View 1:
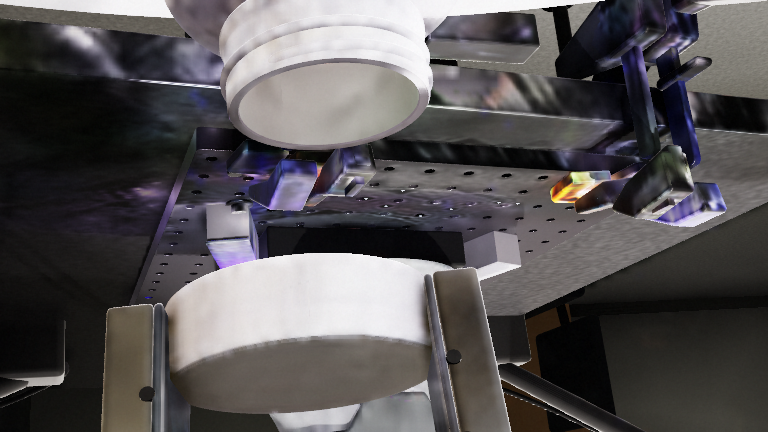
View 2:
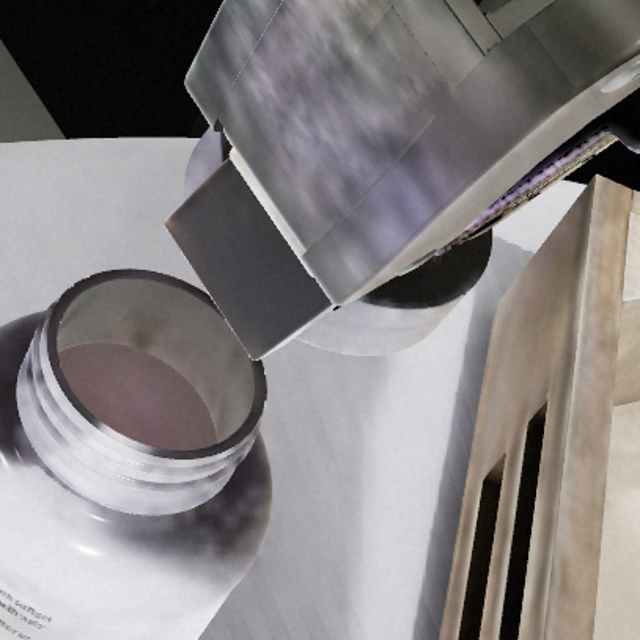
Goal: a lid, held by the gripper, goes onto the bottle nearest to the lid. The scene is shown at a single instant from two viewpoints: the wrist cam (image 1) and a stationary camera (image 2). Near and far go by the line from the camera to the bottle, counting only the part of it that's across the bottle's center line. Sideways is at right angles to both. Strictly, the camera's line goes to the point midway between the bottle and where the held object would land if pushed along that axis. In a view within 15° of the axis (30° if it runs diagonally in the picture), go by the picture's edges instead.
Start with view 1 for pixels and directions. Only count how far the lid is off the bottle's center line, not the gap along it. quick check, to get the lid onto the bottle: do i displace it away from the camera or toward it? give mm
away from the camera, 8.1 mm

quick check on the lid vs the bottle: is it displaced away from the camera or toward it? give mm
toward the camera, 8.1 mm

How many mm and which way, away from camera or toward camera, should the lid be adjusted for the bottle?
8.1 mm away from the camera.

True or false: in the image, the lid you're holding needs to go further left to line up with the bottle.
False

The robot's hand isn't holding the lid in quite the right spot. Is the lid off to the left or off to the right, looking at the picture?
It's off to the left.

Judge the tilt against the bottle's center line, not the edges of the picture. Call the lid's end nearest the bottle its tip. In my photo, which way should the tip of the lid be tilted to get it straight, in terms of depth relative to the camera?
Toward the camera
